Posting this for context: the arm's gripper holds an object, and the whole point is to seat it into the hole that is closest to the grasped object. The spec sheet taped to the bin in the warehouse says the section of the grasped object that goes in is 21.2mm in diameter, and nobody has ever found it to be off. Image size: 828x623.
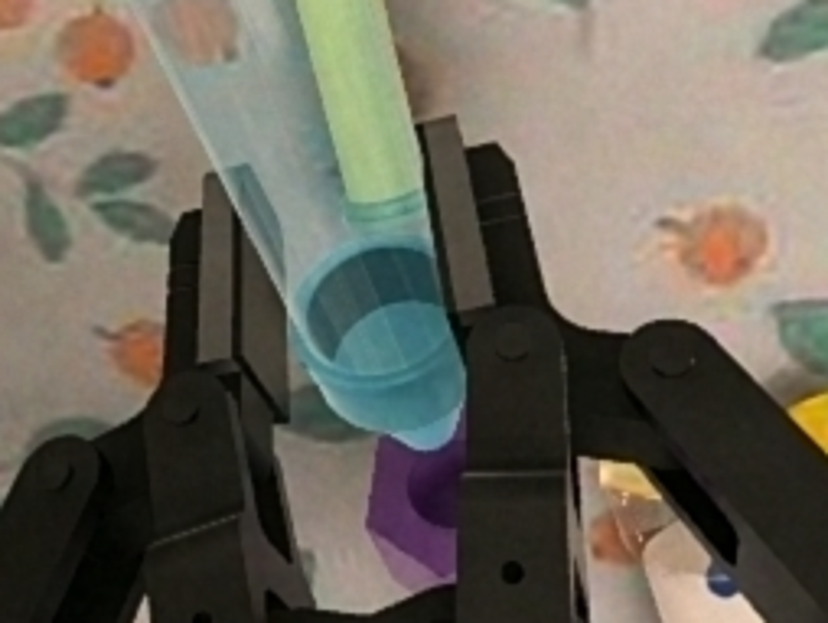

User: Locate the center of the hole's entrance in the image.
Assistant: (454, 482)
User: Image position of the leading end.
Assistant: (429, 427)
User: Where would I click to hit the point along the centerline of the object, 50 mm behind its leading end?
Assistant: (368, 277)
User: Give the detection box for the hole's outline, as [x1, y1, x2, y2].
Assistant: [406, 438, 503, 528]
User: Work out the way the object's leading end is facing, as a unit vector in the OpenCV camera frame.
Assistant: [0.26, 0.65, 0.71]
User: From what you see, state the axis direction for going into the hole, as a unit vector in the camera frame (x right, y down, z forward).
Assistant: [0.25, 0.66, 0.71]
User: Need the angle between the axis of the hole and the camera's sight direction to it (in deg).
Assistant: 29 deg
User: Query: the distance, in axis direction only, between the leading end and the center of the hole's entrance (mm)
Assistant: 32.0 mm
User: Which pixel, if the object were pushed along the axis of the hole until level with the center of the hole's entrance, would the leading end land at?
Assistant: (456, 500)
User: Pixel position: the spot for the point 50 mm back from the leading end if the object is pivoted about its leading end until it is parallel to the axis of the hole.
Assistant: (372, 275)
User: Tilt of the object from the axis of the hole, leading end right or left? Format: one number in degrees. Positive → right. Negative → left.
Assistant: 1
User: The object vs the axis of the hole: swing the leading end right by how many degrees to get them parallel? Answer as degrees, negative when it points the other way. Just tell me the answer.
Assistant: -1
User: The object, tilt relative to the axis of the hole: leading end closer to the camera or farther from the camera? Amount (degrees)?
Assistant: 0 deg
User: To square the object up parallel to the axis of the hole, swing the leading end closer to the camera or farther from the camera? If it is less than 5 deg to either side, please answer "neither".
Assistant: neither
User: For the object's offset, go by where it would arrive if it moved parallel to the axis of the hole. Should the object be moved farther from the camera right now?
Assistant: Yes
